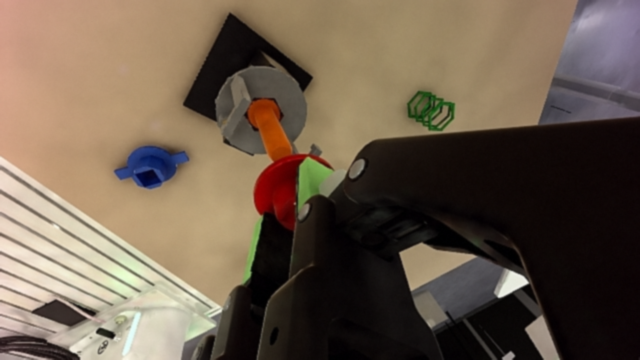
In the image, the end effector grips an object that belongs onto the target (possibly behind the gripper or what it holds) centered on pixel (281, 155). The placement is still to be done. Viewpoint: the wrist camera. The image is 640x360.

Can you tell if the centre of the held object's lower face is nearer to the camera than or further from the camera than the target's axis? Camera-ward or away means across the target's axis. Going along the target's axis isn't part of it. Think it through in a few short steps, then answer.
Leading end at (296, 190), target at (281, 155)
Gap along the axis ≈ 26.6 mm
Pushed straight on, it lands at (284, 161)
Its miss has a component of 7.1 px further from the camera
Scale that way ≈ 1.55 px/mm
Offset = 7.1 / 1.55 = 4.6 mm
=> further
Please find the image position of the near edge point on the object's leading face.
(282, 157)
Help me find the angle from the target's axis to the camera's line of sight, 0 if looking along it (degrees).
32°
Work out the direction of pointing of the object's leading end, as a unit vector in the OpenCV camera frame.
[-0.29, -0.58, 0.76]
